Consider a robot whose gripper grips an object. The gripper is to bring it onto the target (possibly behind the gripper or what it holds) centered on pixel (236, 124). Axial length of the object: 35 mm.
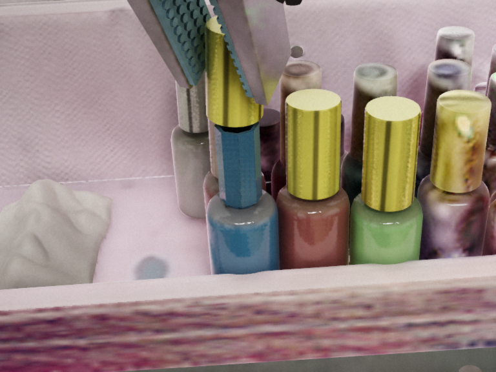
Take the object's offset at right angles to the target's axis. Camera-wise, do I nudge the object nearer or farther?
nearer
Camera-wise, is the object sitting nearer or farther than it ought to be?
farther
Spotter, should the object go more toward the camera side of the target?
Yes
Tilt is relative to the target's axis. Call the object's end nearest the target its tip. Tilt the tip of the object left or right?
Right
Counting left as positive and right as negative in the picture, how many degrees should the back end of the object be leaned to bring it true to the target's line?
3°
